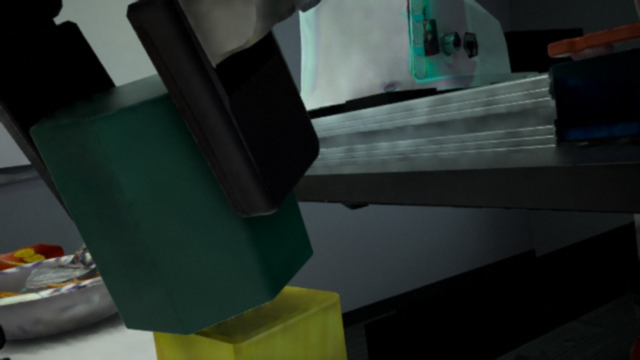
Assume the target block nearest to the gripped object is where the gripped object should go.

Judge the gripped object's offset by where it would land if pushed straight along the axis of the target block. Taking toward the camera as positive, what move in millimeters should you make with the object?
-5 mm

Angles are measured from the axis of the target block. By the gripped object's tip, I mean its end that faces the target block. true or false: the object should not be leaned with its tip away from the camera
true

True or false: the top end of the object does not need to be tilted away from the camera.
False

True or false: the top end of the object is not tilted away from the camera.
True

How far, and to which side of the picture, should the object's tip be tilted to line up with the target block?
11° to the left

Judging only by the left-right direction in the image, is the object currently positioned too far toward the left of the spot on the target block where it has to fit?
Yes
